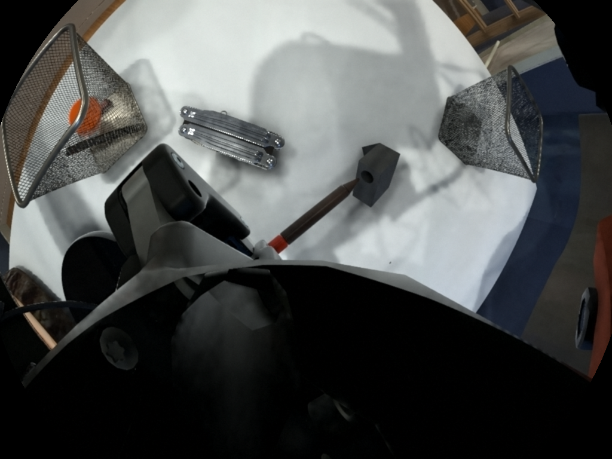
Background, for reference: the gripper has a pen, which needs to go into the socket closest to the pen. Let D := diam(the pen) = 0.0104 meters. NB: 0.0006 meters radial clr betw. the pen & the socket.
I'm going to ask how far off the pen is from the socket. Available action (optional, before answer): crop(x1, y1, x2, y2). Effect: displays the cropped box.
crop(290, 140, 390, 240)
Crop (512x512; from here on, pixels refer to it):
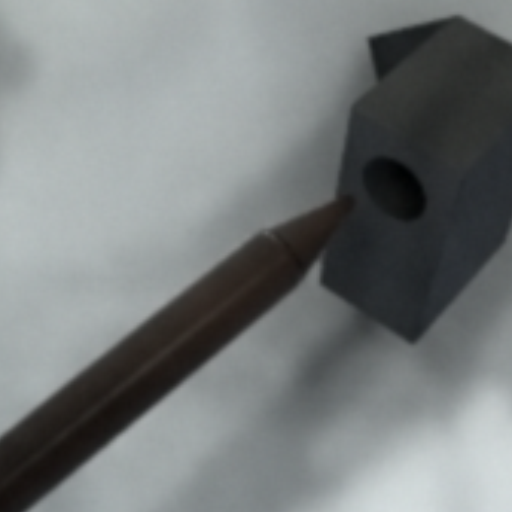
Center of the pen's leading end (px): [351, 198]
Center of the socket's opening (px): [394, 189]
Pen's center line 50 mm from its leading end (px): [107, 397]
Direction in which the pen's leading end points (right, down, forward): [0.75, -0.62, 0.21]
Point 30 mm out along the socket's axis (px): [278, 300]
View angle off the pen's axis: 58.9°

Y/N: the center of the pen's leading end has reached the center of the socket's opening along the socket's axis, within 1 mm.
No
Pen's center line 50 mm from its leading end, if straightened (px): [136, 400]
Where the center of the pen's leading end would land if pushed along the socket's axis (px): [369, 182]

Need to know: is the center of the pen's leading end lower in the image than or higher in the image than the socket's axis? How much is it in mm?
Higher, 3.4 mm

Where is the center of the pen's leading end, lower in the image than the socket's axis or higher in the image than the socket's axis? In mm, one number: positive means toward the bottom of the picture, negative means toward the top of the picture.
-3.4

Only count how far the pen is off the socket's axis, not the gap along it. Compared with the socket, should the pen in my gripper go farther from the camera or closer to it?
It should go closer to the camera.

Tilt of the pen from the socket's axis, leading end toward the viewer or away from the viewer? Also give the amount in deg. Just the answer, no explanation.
Toward, 8.6°

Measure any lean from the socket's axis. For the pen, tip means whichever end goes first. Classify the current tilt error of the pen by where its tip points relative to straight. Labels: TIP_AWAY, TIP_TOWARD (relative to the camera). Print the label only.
TIP_TOWARD
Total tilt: 9.4°
